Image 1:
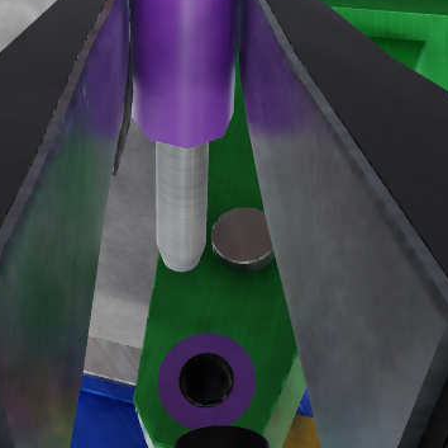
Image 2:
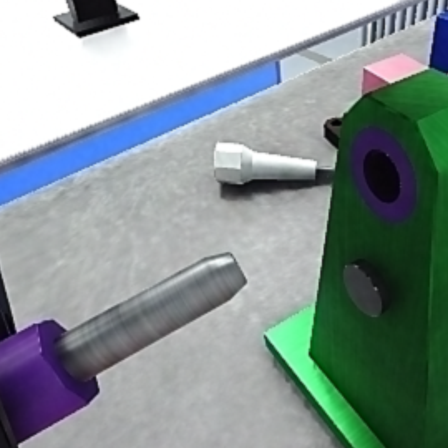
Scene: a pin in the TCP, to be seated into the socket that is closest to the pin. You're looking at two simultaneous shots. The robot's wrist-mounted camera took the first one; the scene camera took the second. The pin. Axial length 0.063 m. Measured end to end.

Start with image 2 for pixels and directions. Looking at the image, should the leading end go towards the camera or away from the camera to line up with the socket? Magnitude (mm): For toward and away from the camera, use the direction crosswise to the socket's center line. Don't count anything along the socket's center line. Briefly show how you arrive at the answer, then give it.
Image 2: leading end at (239, 267), socket at (381, 176)
Image 1: leading end at (180, 258), socket at (206, 379)
Let g be the gap along the axis, d the offset away from image 2's camera, and s the offset downward in image 2
s ≈ 2.3 mm
In image 2 it looks 26.2 mm out along the axis: 0.81 g + 0.58 d - 0.01 s = 26.2
In image 1 it looks 0.8 mm across the axis (right is positive): 0.96 d - 0.27 s = 0.8
Solving: g = 31.3 mm, d = 1.5 mm
Answer: 1.5 mm towards

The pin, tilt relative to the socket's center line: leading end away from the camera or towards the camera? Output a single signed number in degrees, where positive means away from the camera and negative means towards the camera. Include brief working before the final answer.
If it were straight, the pin would be seen about 76° from end-on
It's seen about 87° from end-on
Its back end leans 87 - 76 = 11° away from the camera, so its leading end points towards the camera
Answer: -11

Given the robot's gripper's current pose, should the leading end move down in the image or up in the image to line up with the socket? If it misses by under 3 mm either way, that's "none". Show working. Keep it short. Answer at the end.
Leading end at (239, 267), socket at (381, 176)
Gap along the axis ≈ 31.1 mm
Pushed straight in, it lands at (382, 190)
Its miss has a component of 12.8 px down in the image
Scale that way ≈ 5.48 px/mm
Offset = 12.8 / 5.48 = 2.3 mm
Answer: none

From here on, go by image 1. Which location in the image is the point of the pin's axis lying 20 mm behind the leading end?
(182, 164)

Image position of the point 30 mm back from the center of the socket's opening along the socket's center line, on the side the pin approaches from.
(180, 277)

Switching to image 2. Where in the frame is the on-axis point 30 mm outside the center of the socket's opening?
(240, 249)

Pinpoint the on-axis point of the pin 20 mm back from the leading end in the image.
(125, 329)

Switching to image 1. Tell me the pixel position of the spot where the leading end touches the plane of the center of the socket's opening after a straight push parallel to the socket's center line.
(206, 365)
